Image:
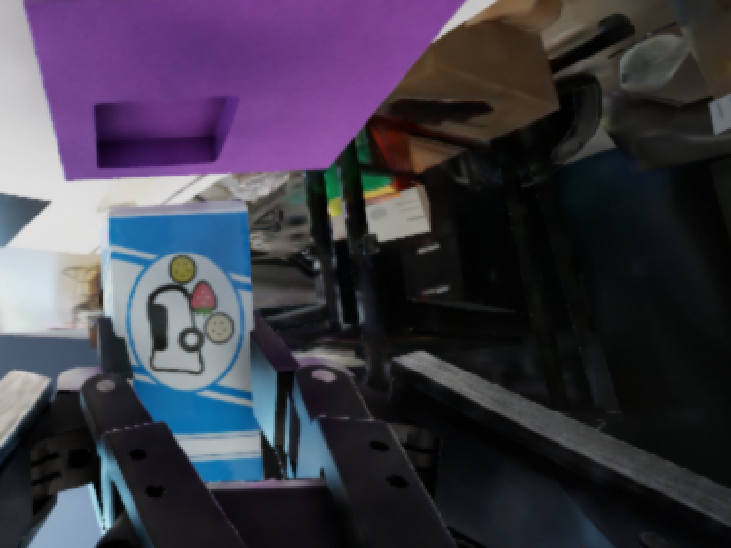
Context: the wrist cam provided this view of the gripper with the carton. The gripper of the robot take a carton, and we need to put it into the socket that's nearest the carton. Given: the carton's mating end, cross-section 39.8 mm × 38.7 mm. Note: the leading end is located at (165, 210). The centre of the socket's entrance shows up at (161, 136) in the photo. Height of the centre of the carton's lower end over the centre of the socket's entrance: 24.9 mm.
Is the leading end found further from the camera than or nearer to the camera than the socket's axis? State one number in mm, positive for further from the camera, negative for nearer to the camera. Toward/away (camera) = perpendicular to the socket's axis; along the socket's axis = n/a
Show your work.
Leading end at (165, 210), socket at (161, 136)
Gap along the axis ≈ 24.9 mm
Pushed straight in, it lands at (160, 136)
Its miss has a component of 0.4 px further from the camera
Scale that way ≈ 1.52 px/mm
Offset = 0.4 / 1.52 = 0.3 mm
Answer: 0.3
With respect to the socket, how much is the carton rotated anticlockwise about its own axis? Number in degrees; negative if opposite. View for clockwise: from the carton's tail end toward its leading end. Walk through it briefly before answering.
Across its leading end, its midline runs from (103, 214) to (226, 206)
Matched to the socket, that would run from (103, 215) to (228, 206)
So it's rolled about 5° clockwise
Answer: -5
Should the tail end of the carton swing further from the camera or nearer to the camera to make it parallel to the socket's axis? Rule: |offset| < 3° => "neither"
Nearer
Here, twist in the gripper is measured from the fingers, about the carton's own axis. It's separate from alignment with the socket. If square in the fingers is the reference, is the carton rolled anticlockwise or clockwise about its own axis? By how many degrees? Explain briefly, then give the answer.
Across its leading end, its midline runs from (103, 214) to (226, 206)
Square in the fingers, that would run from (103, 214) to (227, 206)
So it's rolled about 1° clockwise
Answer: Clockwise, 1°
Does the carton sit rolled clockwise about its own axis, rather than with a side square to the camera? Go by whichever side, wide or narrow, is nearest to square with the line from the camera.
Yes
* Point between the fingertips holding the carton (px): (174, 337)
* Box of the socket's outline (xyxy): [91, 93, 243, 169]
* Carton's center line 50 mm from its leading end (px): (175, 373)
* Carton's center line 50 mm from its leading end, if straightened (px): (174, 376)
